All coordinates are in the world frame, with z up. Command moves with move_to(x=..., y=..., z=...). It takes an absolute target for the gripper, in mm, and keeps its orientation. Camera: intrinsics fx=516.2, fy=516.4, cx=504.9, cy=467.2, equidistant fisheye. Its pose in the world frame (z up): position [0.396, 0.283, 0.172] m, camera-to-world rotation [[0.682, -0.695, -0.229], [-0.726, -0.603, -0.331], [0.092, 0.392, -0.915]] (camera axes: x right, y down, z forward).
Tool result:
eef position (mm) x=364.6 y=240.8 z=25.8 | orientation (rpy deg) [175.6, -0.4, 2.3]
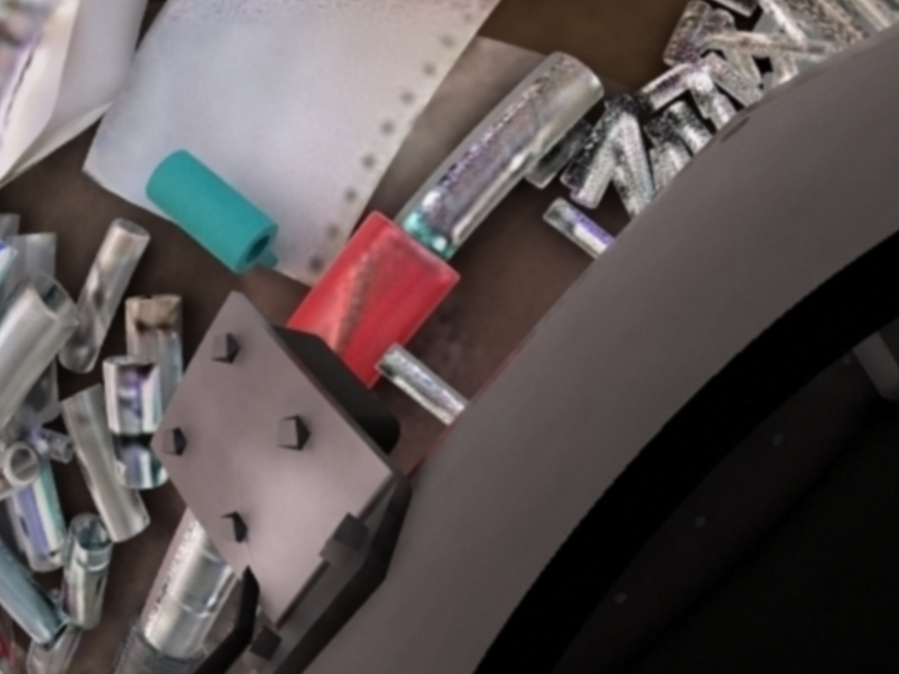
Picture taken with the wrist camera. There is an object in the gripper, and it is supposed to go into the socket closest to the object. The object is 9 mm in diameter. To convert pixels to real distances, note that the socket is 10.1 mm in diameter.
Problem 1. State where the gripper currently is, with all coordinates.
x=364.6 y=240.8 z=25.8
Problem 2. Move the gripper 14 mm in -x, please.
move_to(x=350.6, y=240.8, z=25.8)
